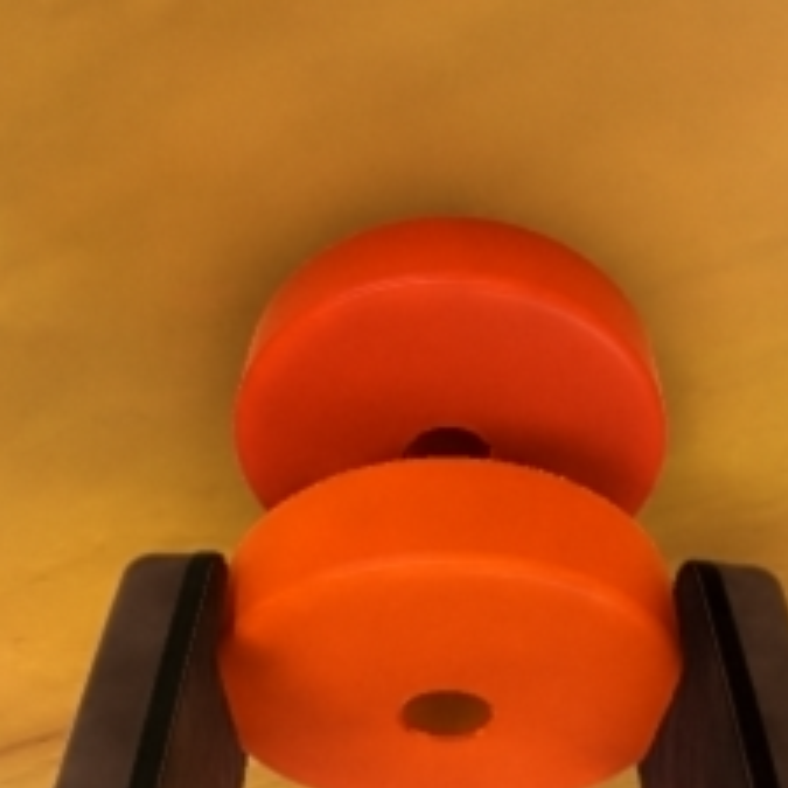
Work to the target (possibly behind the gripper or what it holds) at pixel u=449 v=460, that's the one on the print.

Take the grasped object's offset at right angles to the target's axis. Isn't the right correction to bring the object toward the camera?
Yes
